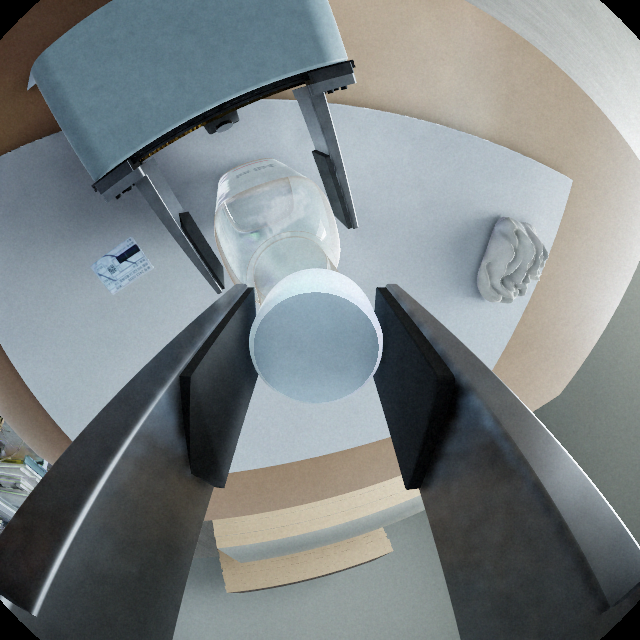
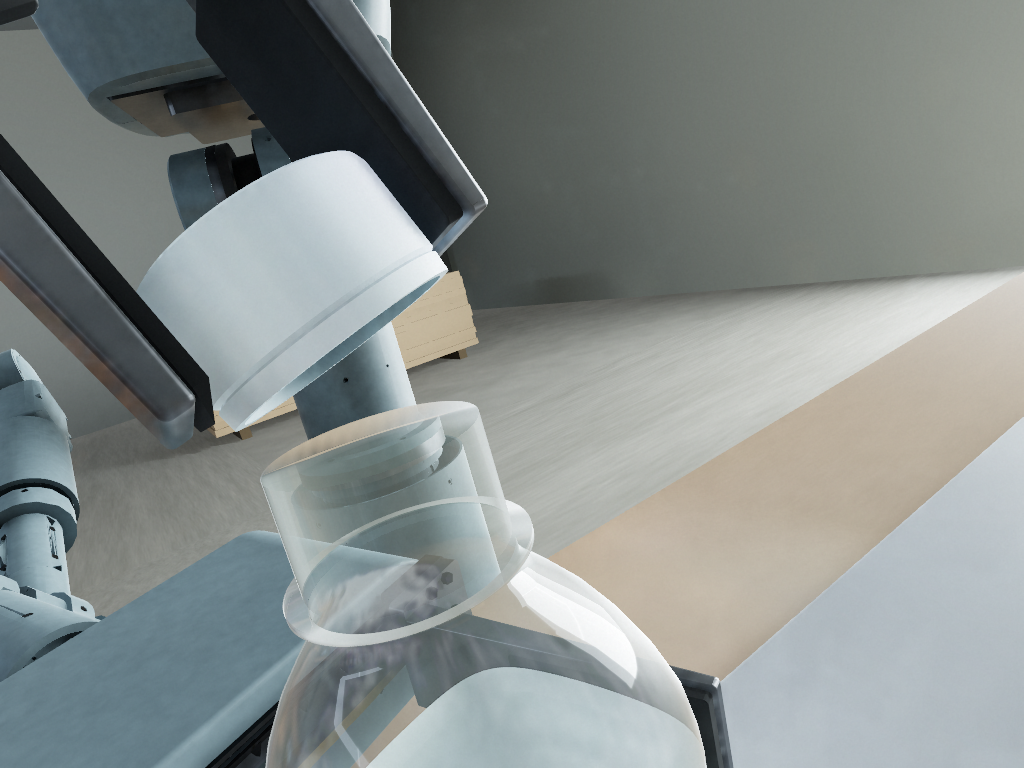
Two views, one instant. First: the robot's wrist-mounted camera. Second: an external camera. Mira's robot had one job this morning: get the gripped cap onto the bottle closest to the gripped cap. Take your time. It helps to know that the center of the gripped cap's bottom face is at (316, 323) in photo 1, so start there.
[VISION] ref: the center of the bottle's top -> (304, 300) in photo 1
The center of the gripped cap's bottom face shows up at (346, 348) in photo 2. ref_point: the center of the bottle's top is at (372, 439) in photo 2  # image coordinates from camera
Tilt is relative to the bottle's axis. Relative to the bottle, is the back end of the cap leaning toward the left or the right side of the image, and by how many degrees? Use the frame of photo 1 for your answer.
Toward the left side, 10 degrees
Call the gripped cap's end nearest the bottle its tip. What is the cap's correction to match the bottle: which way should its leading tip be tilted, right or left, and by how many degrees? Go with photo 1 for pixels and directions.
Left, 10 degrees
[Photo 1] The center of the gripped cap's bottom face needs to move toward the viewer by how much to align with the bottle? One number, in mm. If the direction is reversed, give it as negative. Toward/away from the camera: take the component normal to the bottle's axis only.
+0.3
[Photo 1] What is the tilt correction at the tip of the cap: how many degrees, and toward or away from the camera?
21° toward the camera
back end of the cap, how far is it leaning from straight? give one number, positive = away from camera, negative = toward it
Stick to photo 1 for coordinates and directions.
-21°
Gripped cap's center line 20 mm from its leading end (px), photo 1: (316, 352)
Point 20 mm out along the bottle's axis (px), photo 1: (320, 334)
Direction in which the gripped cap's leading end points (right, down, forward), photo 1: [0.00, -0.38, 0.93]
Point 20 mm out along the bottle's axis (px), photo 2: (330, 309)
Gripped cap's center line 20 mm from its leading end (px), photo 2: (253, 235)
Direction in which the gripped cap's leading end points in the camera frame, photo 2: [0.61, 0.78, 0.14]
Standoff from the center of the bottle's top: 14.1 mm
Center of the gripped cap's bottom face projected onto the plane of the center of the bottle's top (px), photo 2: (375, 439)
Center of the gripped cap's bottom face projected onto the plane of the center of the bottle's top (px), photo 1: (305, 300)
